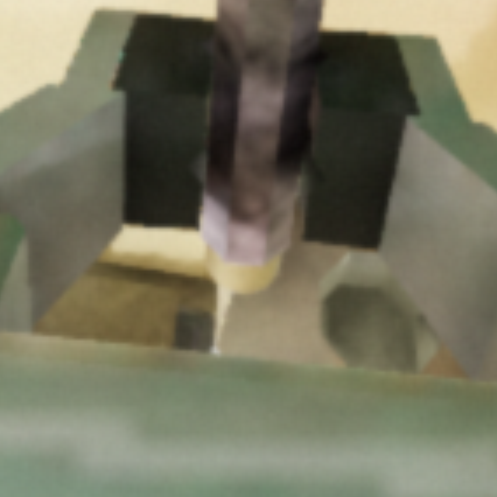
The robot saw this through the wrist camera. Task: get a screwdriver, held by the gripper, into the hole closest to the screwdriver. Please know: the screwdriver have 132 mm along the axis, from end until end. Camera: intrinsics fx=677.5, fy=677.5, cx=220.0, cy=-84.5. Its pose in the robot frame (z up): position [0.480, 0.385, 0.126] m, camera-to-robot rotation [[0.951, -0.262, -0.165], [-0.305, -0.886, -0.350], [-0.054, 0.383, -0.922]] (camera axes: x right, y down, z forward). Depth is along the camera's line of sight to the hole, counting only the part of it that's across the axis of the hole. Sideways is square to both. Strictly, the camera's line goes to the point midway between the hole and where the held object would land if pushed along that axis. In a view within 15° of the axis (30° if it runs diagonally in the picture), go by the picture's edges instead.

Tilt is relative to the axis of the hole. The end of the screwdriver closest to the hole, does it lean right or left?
It leans right.
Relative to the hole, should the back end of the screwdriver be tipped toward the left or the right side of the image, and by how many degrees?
Toward the right side, 4.6 degrees
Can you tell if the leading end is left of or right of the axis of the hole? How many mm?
18.3 mm left
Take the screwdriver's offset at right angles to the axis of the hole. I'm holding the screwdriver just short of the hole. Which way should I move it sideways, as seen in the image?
Right.
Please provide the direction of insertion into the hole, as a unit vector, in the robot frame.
[-0.31, -0.88, -0.36]
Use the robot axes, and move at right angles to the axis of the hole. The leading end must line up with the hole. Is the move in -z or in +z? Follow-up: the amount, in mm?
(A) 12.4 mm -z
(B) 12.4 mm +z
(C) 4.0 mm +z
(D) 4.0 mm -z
C
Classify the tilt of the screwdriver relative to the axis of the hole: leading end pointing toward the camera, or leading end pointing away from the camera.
toward
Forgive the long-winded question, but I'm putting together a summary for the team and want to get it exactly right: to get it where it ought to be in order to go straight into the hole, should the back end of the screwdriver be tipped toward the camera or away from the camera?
Toward
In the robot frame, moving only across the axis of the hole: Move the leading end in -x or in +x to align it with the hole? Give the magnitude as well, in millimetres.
16.3 mm +x
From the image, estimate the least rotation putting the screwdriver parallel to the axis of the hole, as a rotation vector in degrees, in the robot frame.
[18, -7, 2]
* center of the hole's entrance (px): x=378, y=313
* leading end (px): x=241, y=261
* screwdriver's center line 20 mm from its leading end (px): x=254, y=144
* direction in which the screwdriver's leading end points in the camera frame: [-0.06, 0.91, 0.41]
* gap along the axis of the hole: 2.1 mm
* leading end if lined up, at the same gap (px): x=381, y=308
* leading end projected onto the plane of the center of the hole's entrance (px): x=241, y=267
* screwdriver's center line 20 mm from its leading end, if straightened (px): x=247, y=195
